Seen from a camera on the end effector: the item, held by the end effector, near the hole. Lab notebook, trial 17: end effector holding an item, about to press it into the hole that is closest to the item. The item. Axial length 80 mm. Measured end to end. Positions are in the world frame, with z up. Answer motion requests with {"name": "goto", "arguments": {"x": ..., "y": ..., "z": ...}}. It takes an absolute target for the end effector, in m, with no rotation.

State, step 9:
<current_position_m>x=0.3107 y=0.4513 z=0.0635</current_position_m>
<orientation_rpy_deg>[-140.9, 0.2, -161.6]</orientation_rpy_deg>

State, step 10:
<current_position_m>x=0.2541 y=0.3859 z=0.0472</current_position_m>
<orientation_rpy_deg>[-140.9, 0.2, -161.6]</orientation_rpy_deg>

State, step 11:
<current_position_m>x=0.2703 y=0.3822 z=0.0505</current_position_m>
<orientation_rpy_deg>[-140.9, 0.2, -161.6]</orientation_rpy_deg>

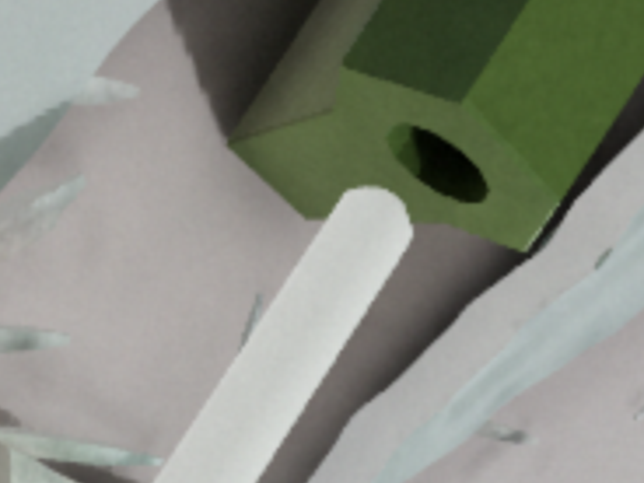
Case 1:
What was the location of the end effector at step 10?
x=0.2541 y=0.3859 z=0.0472
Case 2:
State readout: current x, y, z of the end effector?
x=0.2703 y=0.3822 z=0.0505
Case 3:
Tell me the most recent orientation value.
[-140.9, 0.2, -161.6]
